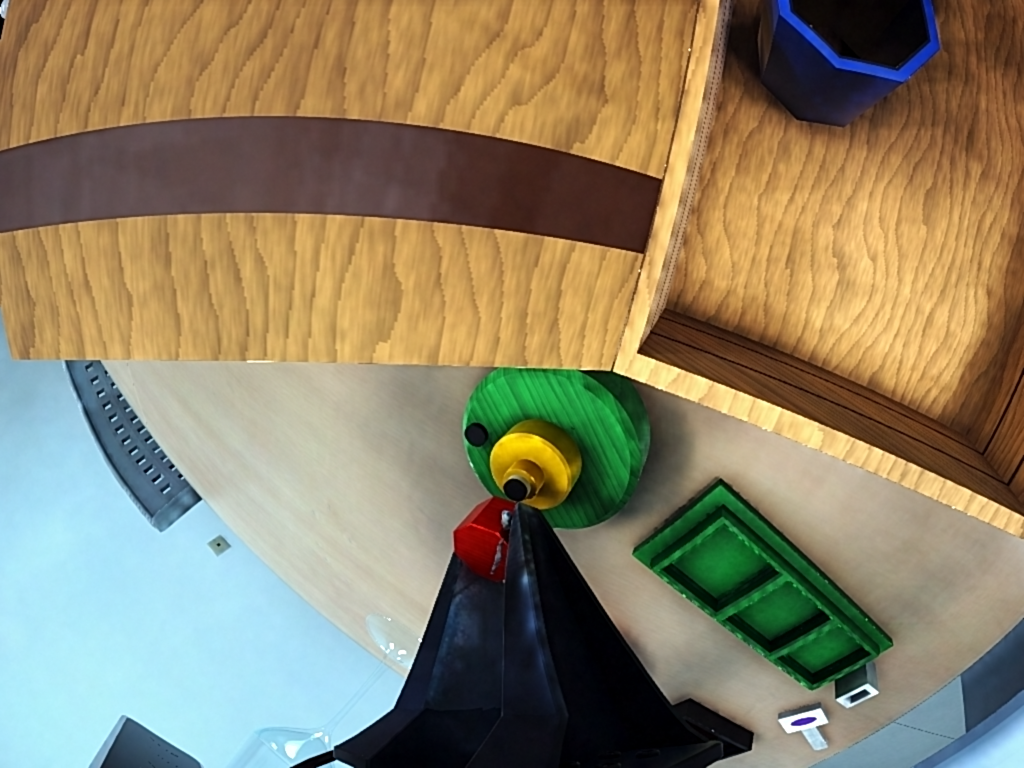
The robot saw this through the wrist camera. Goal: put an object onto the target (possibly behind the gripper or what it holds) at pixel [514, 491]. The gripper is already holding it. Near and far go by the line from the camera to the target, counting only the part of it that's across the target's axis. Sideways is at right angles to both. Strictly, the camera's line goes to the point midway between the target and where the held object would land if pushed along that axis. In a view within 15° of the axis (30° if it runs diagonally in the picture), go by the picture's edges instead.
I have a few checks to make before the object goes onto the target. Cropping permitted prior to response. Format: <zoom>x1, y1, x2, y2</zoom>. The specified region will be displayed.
<zoom>450, 450, 560, 560</zoom>
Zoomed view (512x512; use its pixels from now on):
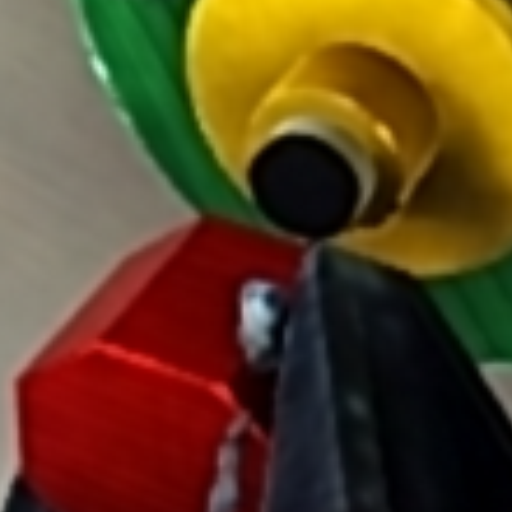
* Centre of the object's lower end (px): x=265, y=346
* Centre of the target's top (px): x=298, y=194
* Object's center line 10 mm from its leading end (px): x=193, y=440
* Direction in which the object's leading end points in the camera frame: [0.43, -0.35, 0.83]
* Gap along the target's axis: 10.3 mm
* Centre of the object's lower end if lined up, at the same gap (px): x=230, y=278
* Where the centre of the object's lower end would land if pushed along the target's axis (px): x=330, y=260

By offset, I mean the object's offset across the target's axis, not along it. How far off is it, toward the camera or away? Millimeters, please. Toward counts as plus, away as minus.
-3.1 mm

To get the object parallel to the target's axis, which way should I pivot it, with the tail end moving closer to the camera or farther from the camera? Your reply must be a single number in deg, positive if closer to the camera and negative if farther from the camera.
0.6

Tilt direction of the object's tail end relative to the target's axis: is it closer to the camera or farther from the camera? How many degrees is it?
Farther, 0.6 degrees

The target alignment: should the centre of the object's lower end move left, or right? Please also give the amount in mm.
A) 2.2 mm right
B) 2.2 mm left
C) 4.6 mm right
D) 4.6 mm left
D

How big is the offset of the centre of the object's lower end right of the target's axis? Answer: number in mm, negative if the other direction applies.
4.6
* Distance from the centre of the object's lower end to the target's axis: 5.5 mm
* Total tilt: 0.6 degrees
